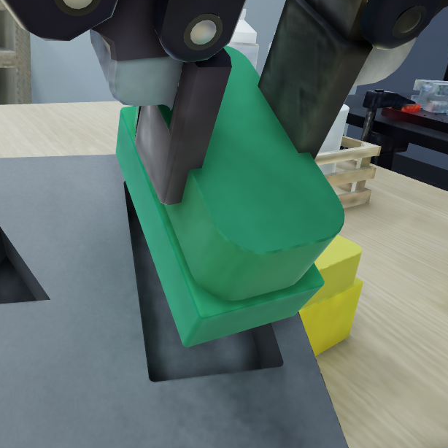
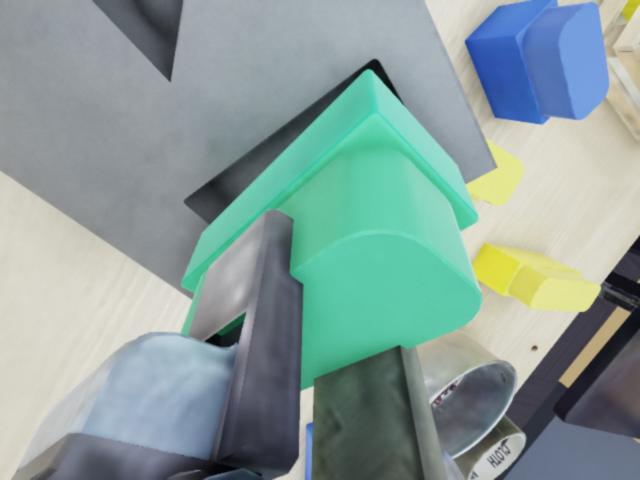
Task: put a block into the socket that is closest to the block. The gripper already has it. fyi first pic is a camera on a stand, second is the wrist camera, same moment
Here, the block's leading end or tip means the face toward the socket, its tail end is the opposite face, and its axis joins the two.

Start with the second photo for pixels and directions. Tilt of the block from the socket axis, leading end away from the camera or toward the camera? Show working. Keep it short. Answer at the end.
Leading end at (315, 204)
30 mm back along its center line: (307, 301)
If it were straight, that would be at (313, 294)
The difference has a component of 8.1 px away from the camera
At about 3.38 px/mm, that's 8.1 / 3.38 = 2.4 mm
Its tail end leans asin(2.4 / 30) = 5° that way, so its leading end points toward the camera
Answer: toward

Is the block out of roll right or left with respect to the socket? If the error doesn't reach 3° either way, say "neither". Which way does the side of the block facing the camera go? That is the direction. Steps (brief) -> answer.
Across its leading end, its midline runs from (267, 167) to (357, 236)
Matched to the socket, that would run from (275, 160) to (349, 240)
So it's rolled about 10° left
Answer: left

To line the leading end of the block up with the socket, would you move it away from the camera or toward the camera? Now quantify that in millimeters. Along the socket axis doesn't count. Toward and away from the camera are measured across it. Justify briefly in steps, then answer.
The second photo: leading end at (315, 204), socket at (306, 186)
The first photo: leading end at (197, 225), socket at (193, 260)
Let g be the gap along the axis, d the offset away from the second photo's camera, and s the offset to the right in the second photo
s ≈ 2.8 mm
In the second photo it looks 4.6 mm out along the axis: 0.52 g + 0.85 d - 0.02 s = 4.6
In the first photo it looks 9.9 mm out along the axis: 0.56 g - 0.21 d + 0.8 s = 9.9
Solving: g = 12.8 mm, d = -2.4 mm
Answer: away, 2.4 mm

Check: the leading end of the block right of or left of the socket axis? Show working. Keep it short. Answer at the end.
Leading end at (315, 204), socket at (306, 186)
Gap along the axis ≈ 12.7 mm
Pushed straight in, it lands at (316, 179)
Its miss has a component of 9.6 px right
Scale that way ≈ 3.49 px/mm
Offset = 9.6 / 3.49 = 2.8 mm
Answer: right

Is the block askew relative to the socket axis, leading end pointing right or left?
right
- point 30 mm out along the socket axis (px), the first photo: (211, 195)
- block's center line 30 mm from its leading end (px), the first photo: (224, 155)
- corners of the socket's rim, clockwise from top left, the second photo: (181, 201), (376, 55), (440, 169), (261, 269)
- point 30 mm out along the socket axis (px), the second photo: (302, 257)
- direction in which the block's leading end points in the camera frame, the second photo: [0.05, -0.70, 0.71]
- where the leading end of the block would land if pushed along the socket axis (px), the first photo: (190, 250)
